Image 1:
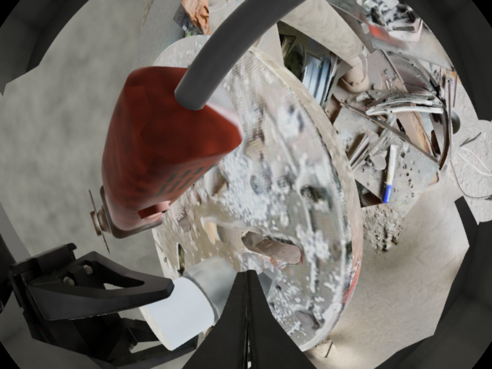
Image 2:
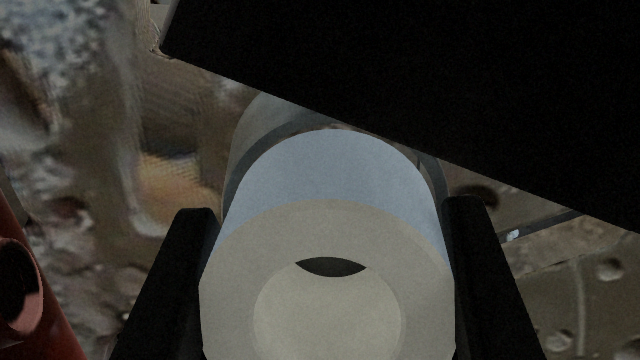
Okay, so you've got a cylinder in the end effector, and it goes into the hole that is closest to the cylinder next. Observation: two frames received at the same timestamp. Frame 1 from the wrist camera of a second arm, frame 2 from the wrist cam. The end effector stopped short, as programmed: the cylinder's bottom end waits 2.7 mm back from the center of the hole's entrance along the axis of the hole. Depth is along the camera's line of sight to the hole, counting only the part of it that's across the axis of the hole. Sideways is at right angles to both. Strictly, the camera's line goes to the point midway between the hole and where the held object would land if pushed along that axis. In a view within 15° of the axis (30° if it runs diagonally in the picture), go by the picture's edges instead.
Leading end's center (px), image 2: (333, 224)
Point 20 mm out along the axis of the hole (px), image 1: (173, 314)
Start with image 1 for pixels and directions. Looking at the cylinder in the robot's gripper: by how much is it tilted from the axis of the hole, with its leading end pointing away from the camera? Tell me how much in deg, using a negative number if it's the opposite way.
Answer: +8
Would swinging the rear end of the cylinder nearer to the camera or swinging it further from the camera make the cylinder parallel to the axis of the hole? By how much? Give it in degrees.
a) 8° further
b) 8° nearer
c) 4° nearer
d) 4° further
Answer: a
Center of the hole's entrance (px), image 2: (336, 216)
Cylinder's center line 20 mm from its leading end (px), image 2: (329, 280)
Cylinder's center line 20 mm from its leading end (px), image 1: (169, 316)
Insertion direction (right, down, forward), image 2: [-0.03, -0.46, 0.89]
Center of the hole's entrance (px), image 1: (200, 298)
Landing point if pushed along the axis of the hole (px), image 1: (200, 298)
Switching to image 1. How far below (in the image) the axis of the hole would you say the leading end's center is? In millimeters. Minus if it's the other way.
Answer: -0.4
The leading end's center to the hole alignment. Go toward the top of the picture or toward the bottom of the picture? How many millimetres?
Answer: 0.4 mm down
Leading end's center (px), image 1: (196, 300)
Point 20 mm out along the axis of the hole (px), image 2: (343, 284)
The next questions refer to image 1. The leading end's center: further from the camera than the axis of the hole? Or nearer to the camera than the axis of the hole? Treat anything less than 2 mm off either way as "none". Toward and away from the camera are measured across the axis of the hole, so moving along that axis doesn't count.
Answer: none
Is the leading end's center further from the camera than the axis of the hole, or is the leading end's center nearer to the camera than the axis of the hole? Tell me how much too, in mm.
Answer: 0.5 mm nearer
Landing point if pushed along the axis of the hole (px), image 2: (332, 216)
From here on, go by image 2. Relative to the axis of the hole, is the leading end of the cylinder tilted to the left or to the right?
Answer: Right
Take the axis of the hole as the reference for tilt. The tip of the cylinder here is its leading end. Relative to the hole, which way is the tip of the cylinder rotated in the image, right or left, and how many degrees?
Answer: Right, 4 degrees
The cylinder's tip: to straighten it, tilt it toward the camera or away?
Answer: Toward, by 7°.
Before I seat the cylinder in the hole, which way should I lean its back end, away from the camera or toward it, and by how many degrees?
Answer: Away from the camera, by 7 degrees.
